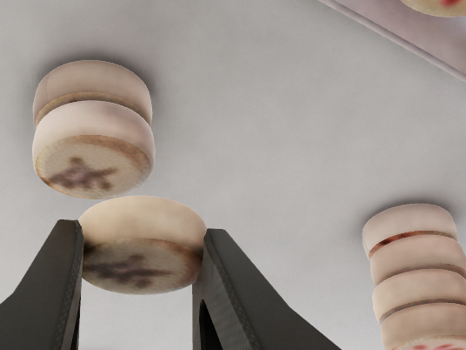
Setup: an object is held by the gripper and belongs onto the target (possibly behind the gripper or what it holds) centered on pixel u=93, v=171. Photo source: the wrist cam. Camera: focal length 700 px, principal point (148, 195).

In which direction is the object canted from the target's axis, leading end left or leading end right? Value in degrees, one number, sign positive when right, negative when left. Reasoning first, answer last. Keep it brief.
Leading end at (141, 225)
10 mm back along its center line: (140, 271)
If it were straight, that would be at (141, 271)
The difference has a component of 1.0 px left
At about 5.19 px/mm, that's 1.0 / 5.19 = 0.2 mm
Its back end leans asin(0.2 / 10) = 1° that way, so its leading end points right
Final answer: 1
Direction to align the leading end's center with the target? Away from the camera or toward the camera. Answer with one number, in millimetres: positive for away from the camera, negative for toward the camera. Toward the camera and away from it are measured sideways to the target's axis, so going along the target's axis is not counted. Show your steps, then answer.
Leading end at (141, 225), target at (93, 171)
Gap along the axis ≈ 15.5 mm
Pushed straight on, it lands at (140, 161)
Its miss has a component of 10.9 px toward the camera
Scale that way ≈ 2.61 px/mm
Offset = 10.9 / 2.61 = 4.2 mm
Final answer: 4.2
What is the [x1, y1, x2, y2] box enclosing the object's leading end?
[76, 191, 206, 254]
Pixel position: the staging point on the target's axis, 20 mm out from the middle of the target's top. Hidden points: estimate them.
(90, 254)
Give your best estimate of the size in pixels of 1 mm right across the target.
4.6
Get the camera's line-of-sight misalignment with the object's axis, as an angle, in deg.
61
